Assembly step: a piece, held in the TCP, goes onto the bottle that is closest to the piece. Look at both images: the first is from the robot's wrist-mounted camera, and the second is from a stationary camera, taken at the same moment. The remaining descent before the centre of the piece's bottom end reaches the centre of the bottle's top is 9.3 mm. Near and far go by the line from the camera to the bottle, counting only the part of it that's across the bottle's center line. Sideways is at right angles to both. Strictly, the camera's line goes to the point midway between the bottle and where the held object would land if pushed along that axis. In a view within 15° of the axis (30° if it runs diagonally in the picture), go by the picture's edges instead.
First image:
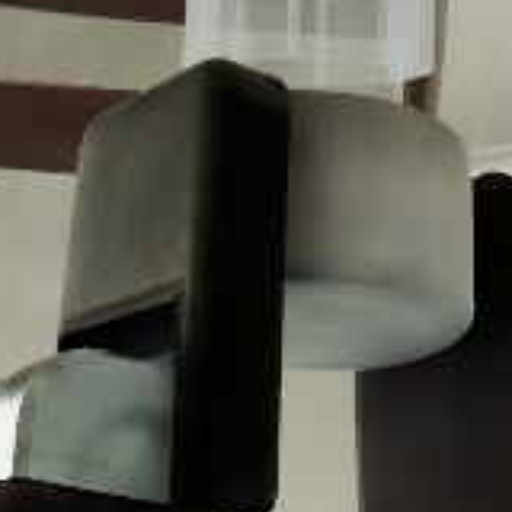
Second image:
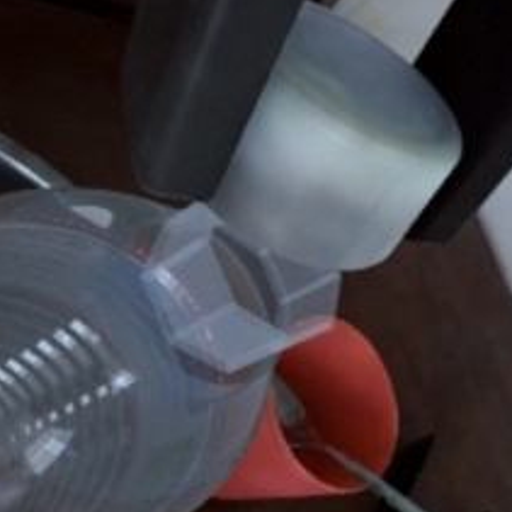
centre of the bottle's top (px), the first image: [306, 71]
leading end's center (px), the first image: [307, 161]
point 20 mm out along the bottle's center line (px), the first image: [301, 272]
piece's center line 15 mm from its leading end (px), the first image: [304, 313]
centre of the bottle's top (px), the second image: [278, 260]
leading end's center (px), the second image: [295, 181]
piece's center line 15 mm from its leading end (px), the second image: [352, 84]
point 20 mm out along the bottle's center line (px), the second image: [390, 197]
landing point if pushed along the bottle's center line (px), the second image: [247, 212]
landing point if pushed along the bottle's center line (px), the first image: [309, 62]

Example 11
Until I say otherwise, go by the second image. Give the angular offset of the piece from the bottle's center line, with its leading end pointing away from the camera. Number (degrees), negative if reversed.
0

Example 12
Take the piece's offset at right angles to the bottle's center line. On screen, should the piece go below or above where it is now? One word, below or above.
below

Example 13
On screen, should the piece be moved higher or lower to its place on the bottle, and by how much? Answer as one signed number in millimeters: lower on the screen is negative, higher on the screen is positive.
-7.6 mm

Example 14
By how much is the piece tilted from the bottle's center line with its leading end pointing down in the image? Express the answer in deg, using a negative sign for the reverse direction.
21

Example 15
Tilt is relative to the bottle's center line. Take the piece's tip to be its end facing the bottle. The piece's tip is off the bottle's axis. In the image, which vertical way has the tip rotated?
Down
